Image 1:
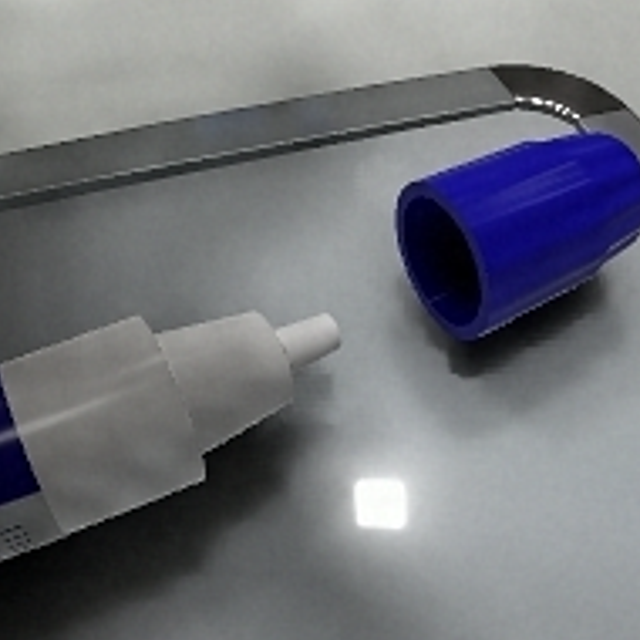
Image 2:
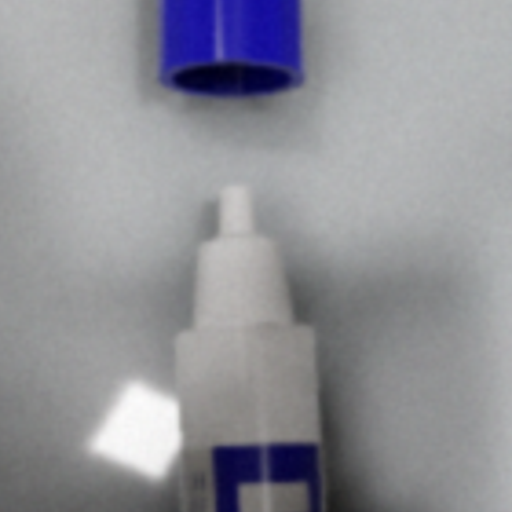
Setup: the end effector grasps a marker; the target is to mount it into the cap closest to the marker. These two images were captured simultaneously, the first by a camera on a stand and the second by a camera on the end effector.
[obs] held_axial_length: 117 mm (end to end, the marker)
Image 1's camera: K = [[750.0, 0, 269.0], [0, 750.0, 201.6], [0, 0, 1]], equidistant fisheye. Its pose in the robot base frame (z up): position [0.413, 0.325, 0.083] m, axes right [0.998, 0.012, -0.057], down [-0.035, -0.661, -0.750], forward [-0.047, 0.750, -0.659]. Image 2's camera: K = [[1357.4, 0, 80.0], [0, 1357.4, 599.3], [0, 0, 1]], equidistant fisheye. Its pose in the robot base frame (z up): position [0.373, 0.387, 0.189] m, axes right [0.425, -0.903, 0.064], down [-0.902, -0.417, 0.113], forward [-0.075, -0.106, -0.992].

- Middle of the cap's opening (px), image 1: (439, 262)
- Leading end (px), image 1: (331, 331)
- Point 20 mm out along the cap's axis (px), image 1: (272, 330)
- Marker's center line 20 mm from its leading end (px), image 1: (153, 403)
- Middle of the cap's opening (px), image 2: (231, 79)
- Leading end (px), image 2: (234, 189)
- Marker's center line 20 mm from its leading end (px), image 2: (244, 345)
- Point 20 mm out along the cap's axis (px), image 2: (233, 234)
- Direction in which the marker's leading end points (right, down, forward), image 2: [-0.05, -1.00, -0.07]
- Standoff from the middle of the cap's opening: 14 mm
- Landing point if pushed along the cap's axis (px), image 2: (233, 85)
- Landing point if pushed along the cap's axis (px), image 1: (440, 285)

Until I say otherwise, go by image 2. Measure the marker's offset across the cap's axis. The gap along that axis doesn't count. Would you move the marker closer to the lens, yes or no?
Yes

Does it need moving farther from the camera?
No.

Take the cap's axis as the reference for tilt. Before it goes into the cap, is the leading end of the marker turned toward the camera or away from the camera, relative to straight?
away

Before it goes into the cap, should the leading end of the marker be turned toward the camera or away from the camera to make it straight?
toward

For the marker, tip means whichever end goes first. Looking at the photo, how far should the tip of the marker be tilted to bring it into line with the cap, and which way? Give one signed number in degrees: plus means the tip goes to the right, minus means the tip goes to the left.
3°

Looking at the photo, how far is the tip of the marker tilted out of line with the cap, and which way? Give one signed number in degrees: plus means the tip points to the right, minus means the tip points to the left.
-3°
